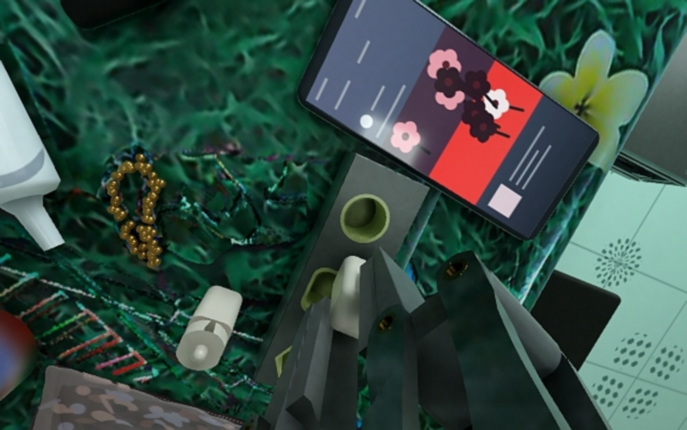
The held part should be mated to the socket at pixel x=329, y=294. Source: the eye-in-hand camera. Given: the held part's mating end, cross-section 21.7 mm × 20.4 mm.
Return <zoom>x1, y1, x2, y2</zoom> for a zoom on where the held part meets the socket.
<zoom>240, 180, 420, 360</zoom>
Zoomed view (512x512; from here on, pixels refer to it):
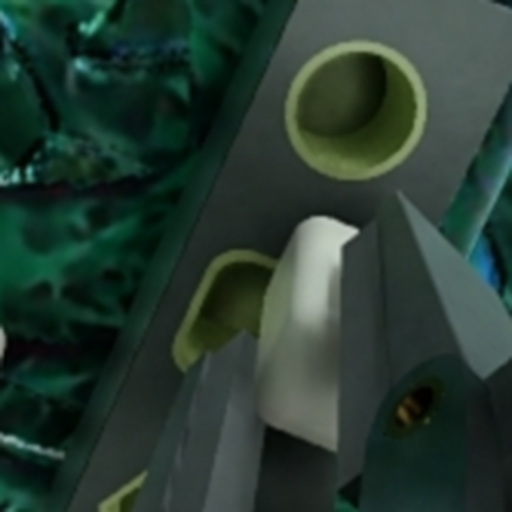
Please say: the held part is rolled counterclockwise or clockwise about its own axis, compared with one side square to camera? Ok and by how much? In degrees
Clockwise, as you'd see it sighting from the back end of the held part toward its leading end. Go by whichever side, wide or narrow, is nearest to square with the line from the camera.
Clockwise, 27.7°
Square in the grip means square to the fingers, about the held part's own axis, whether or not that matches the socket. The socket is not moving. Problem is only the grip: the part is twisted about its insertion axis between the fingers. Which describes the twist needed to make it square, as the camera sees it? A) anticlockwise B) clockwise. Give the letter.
B
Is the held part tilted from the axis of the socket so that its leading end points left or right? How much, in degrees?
Right, 8.8°
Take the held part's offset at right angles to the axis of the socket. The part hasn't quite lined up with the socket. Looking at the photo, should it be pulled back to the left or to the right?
It should be pulled back to the left.
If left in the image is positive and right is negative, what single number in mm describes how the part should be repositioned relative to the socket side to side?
+16 mm
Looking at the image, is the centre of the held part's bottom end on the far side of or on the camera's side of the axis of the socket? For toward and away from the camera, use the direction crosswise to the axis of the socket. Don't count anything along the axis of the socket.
Camera's side
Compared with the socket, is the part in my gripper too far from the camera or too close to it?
It's too close to the camera.
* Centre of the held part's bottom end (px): (332, 281)
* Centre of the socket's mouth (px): (254, 326)
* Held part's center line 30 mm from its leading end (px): (337, 373)
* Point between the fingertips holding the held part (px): (339, 339)
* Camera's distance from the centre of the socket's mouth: 16.5 cm
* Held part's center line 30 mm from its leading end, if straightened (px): (370, 370)
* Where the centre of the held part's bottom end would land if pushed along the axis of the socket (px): (328, 273)
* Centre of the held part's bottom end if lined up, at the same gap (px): (256, 335)
